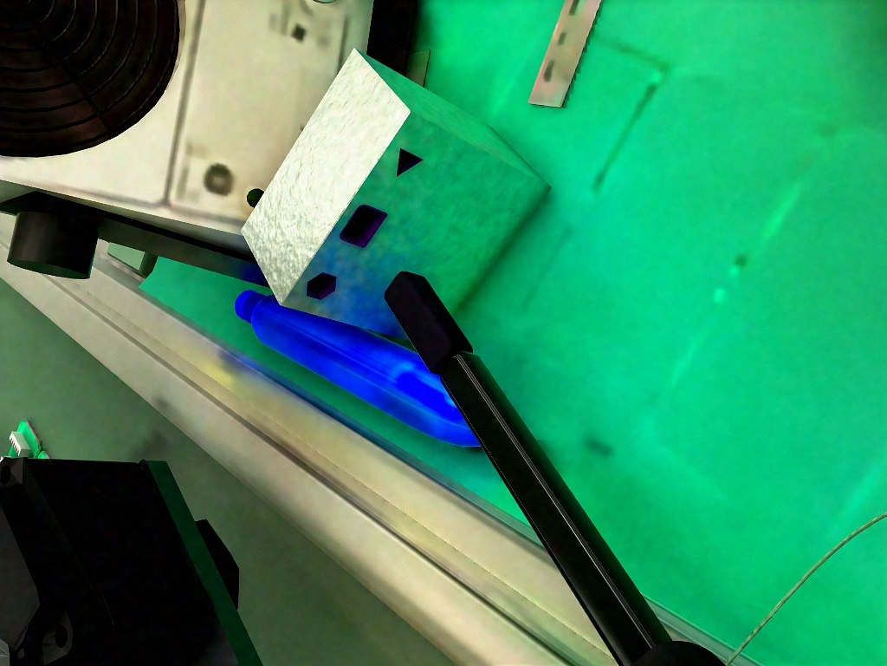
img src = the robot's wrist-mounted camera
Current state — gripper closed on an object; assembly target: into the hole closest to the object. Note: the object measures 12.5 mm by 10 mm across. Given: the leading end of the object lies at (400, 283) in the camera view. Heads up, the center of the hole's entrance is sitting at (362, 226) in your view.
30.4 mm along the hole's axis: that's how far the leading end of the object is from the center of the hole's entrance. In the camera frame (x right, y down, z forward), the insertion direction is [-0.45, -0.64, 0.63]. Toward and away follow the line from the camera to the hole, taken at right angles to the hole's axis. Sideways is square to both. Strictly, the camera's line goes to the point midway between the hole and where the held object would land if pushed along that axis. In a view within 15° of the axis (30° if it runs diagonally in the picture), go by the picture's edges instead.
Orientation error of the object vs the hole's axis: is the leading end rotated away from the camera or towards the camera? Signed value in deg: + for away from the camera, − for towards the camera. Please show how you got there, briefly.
If it were straight, the object would be seen about 47° from end-on
It's seen about 49° from end-on
Its back end leans 49 - 47 = 2° away from the camera, so its leading end points towards the camera
Answer: -2
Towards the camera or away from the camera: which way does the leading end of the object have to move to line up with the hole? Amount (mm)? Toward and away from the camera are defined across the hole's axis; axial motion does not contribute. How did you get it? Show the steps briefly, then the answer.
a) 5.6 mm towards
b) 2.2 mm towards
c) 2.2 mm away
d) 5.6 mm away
Leading end at (400, 283), hole at (362, 226)
Gap along the axis ≈ 30.4 mm
Pushed straight in, it lands at (364, 230)
Its miss has a component of 4.8 px away from the camera
Scale that way ≈ 2.17 px/mm
Offset = 4.8 / 2.17 = 2.2 mm
Answer: b
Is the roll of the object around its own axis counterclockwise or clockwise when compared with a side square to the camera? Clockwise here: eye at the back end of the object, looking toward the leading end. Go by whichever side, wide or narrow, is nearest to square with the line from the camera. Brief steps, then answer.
Across its leading end, its midline runs from (391, 296) to (410, 270)
Square to the camera, that would run from (385, 293) to (415, 273)
So it's rolled about 30° counterclockwise
Answer: counterclockwise
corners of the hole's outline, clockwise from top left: (361, 204), (386, 215), (364, 246), (339, 237)
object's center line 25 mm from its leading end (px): (434, 335)
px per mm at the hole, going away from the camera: 2.2
